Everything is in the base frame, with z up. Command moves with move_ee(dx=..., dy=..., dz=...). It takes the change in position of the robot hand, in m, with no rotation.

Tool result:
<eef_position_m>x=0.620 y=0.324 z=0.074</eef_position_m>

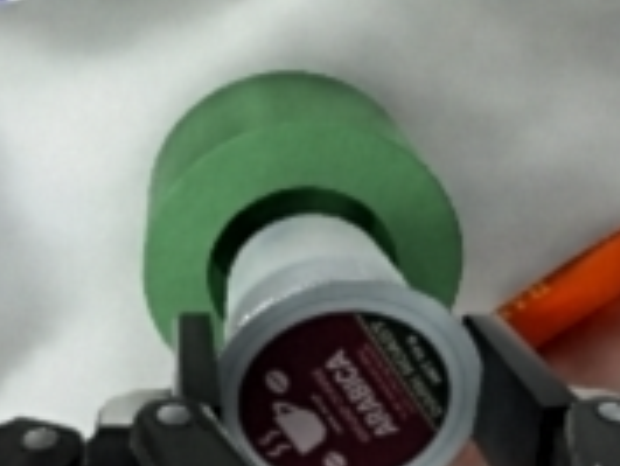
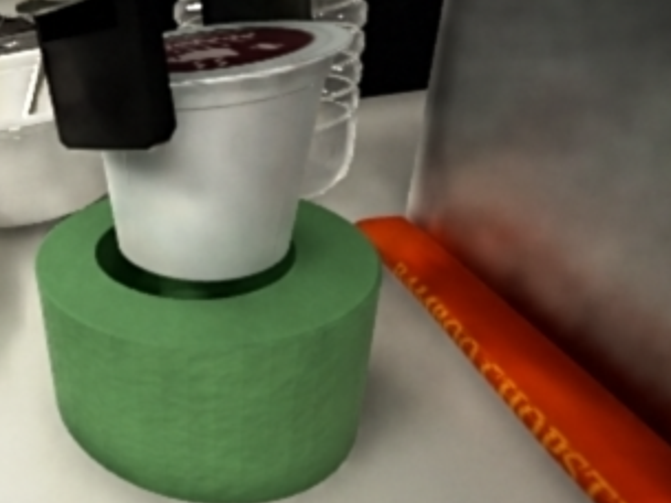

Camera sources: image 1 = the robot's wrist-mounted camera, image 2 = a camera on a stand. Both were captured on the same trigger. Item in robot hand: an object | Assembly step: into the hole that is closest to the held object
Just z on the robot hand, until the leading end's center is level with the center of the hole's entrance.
move_ee(dx=0.000, dy=0.000, dz=-0.001)
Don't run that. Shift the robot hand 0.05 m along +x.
move_ee(dx=0.050, dy=0.000, dz=0.000)
